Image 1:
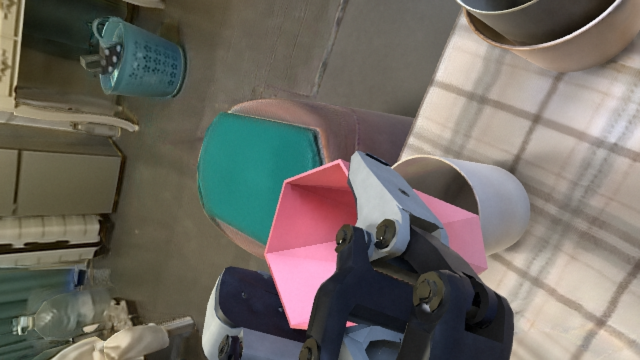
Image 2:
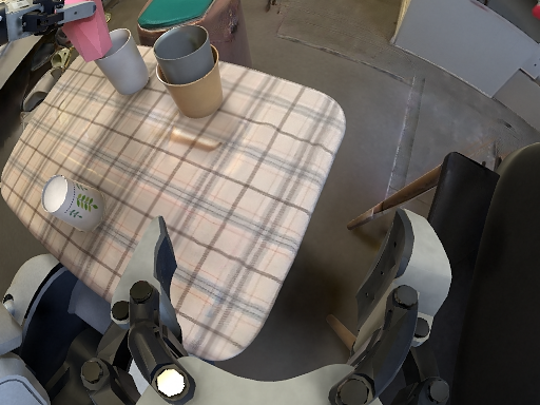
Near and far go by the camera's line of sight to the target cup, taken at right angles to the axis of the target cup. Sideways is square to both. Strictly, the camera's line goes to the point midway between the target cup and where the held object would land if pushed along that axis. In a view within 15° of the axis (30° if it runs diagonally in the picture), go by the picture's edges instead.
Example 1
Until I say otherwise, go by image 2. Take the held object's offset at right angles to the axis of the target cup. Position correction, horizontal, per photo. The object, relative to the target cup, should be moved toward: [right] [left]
Right
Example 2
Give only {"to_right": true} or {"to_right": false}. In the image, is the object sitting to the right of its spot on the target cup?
{"to_right": false}
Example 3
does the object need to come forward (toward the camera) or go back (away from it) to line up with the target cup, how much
back, 3.0 mm
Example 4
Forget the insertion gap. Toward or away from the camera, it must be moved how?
Away from the camera
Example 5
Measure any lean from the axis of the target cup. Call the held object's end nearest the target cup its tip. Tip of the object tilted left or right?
Left
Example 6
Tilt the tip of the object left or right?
Right
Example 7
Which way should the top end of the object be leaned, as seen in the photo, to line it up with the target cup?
Left
